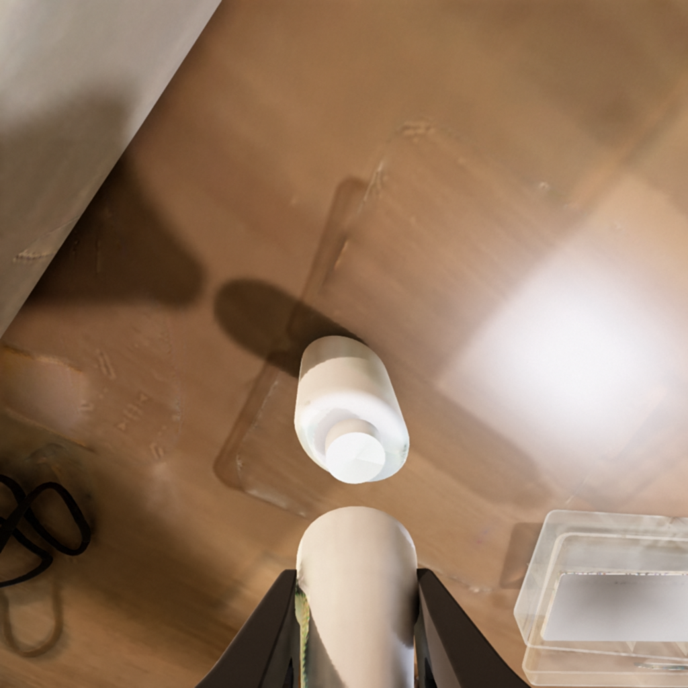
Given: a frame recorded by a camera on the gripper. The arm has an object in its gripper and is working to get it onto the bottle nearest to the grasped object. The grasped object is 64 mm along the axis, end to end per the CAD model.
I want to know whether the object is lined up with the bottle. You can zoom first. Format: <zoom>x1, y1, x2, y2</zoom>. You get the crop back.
<zoom>150, 308, 530, 688</zoom>
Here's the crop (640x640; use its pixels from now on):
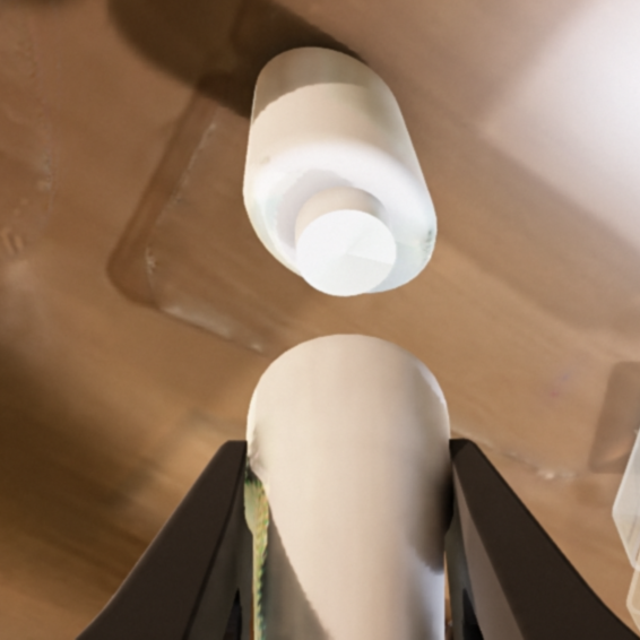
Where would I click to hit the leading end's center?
[348, 412]
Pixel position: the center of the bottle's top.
[345, 254]
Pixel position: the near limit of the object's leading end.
[339, 330]
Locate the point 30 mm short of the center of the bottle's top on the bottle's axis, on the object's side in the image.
[360, 381]
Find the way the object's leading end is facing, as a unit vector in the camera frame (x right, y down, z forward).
[0.03, -0.33, 0.94]
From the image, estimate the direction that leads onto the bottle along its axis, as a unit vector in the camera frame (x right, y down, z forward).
[-0.04, -0.32, 0.95]
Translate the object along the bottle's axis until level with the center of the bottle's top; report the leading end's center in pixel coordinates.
[335, 269]
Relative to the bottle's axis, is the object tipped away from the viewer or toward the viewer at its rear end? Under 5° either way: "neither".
neither
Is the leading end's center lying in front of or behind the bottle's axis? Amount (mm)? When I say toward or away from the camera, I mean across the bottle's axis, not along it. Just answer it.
Behind, 2.6 mm
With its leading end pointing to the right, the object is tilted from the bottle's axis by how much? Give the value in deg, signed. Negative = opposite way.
4
